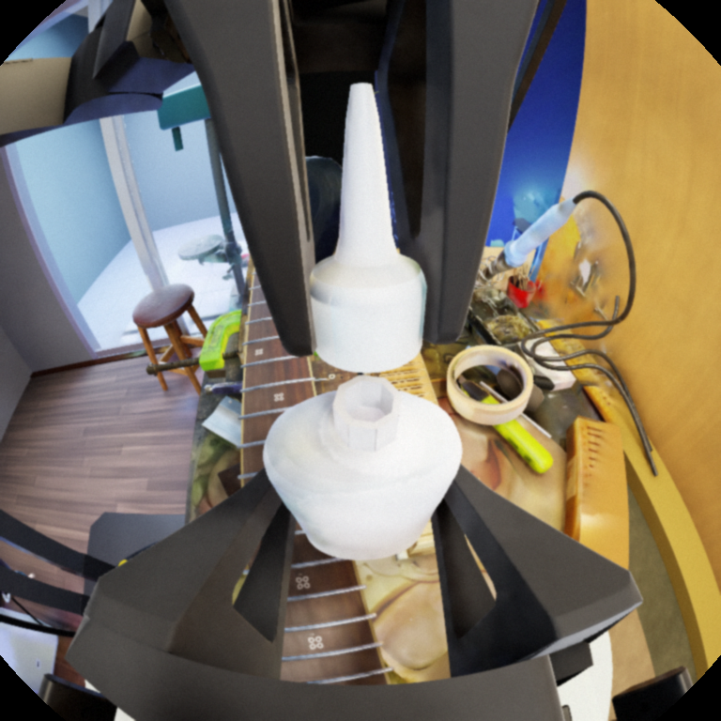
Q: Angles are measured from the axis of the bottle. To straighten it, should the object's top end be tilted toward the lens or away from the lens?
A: Toward the lens, 8 degrees.
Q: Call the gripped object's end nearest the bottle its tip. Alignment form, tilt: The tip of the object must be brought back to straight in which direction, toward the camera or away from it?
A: The tip must be brought back 8° away from the camera.
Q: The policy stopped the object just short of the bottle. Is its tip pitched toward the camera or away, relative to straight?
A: Its tip is pitched toward the camera.
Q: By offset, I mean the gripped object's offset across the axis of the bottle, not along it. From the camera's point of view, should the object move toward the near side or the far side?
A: Toward the near side.
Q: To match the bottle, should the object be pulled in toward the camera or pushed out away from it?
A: Pulled in
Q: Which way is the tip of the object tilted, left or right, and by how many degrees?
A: Right, 2 degrees
